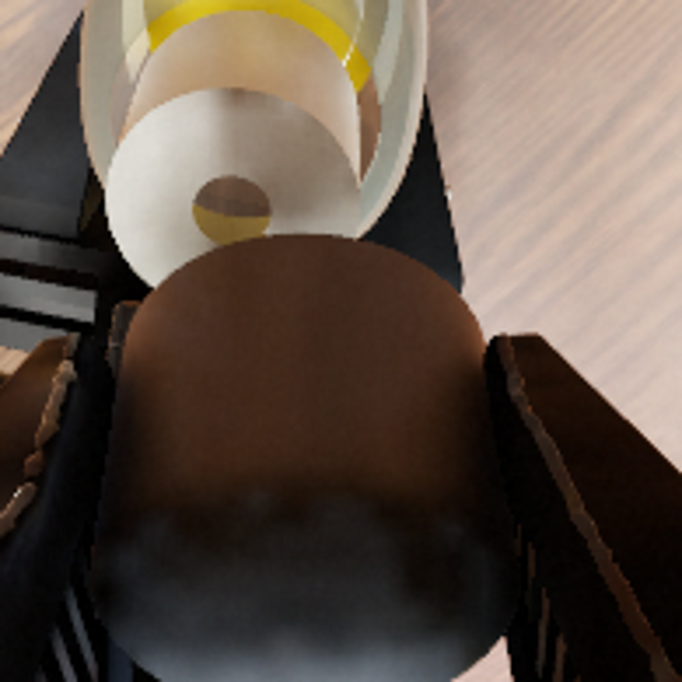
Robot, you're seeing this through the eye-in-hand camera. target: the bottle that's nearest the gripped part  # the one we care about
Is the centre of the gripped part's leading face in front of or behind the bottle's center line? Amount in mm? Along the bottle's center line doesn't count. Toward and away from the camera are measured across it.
Behind, 5.2 mm
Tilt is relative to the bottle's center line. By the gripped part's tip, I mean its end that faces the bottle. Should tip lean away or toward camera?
away
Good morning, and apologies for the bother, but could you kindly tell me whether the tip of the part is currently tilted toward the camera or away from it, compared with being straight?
Toward
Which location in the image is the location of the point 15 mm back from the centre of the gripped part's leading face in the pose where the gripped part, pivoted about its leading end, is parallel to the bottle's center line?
[304, 485]
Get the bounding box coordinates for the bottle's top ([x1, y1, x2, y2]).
[106, 92, 360, 319]
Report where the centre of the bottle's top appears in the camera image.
[231, 211]
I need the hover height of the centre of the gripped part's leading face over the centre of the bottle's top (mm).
21.2 mm
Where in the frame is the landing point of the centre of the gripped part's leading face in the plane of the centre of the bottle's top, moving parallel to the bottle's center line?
[307, 262]
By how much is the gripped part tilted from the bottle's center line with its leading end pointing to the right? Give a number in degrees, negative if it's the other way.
-0.7
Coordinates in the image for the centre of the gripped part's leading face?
[305, 378]
